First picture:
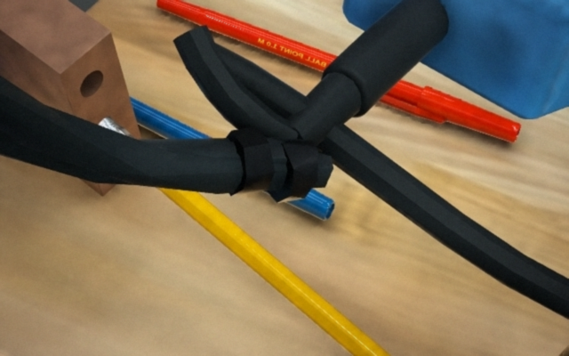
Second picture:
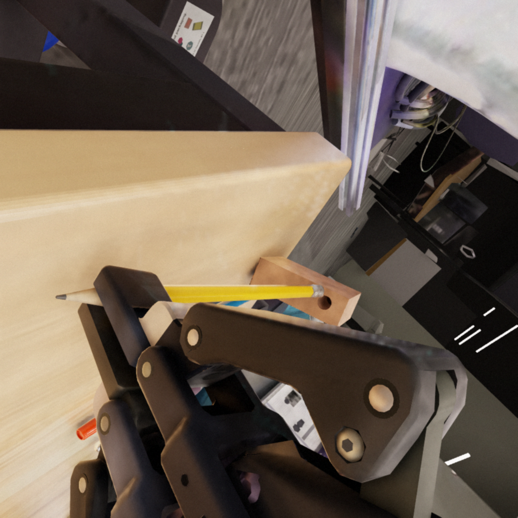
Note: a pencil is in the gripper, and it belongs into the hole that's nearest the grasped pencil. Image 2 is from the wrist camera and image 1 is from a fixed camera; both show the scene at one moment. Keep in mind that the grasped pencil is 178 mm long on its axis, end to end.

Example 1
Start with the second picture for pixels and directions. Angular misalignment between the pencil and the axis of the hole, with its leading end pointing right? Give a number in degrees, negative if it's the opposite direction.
11
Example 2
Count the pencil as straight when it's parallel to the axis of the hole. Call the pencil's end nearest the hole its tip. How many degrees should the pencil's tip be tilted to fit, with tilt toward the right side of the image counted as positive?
-11°
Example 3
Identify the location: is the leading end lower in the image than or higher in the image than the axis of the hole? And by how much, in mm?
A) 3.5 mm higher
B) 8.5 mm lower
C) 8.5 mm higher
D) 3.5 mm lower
C
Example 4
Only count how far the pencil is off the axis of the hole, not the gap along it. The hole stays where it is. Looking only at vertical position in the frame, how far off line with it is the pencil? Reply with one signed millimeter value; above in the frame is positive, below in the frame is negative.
+8.5 mm
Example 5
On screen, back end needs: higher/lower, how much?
Lower, 4°
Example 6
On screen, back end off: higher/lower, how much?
Higher, 4°
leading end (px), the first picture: (102, 126)
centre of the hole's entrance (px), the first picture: (91, 83)
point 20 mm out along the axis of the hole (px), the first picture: (135, 116)
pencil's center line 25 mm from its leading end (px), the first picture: (161, 177)
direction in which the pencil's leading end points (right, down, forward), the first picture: [-0.75, -0.62, 0.24]
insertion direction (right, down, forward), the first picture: [-0.73, -0.53, 0.43]
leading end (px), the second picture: (318, 291)
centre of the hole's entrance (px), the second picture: (324, 302)
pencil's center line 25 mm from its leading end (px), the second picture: (299, 291)
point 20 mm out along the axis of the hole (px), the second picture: (316, 306)
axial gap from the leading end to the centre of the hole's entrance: 11.8 mm
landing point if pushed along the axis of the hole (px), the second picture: (323, 289)
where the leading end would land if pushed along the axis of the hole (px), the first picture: (76, 107)
